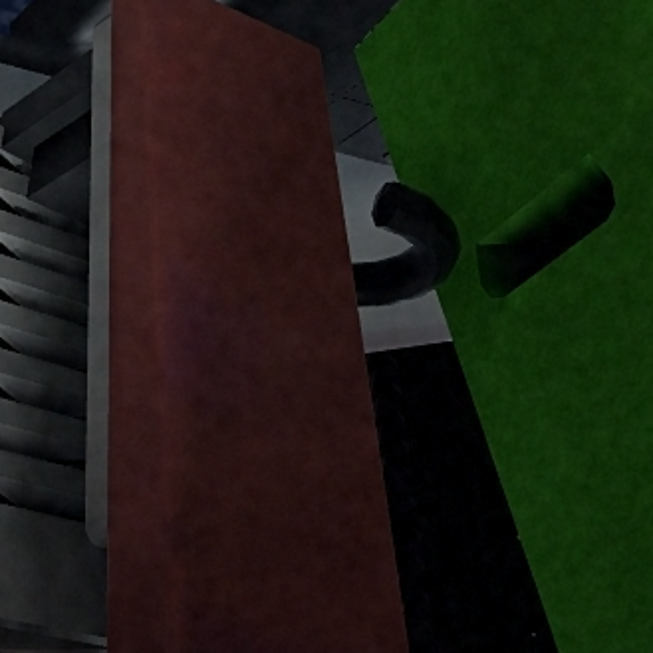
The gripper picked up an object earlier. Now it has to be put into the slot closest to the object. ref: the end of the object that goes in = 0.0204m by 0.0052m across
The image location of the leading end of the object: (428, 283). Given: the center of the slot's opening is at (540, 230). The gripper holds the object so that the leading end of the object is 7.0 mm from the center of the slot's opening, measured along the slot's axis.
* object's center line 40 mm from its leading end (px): (87, 115)
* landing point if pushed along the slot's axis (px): (487, 279)

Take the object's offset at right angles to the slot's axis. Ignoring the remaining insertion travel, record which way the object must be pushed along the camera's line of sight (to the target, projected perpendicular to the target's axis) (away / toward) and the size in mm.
Toward, 8 mm

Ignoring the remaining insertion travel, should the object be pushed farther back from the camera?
No.

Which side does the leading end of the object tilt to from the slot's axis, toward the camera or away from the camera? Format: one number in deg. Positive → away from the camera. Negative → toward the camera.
6.8

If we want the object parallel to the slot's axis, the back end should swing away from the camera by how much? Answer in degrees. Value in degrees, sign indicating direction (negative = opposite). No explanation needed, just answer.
6.8

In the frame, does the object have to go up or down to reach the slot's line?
It has to go up in the frame.

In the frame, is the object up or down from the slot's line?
It's down from the line in the frame.

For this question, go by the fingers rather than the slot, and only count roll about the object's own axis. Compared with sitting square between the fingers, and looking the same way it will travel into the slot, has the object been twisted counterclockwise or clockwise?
clockwise

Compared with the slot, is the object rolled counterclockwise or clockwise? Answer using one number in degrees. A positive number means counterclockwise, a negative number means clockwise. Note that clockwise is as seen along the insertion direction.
-3.7

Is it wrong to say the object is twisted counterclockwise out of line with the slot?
Yes

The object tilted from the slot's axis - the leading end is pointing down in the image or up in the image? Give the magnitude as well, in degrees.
down, 22.5°

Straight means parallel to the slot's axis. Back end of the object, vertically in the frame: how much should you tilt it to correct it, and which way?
22.5°, down
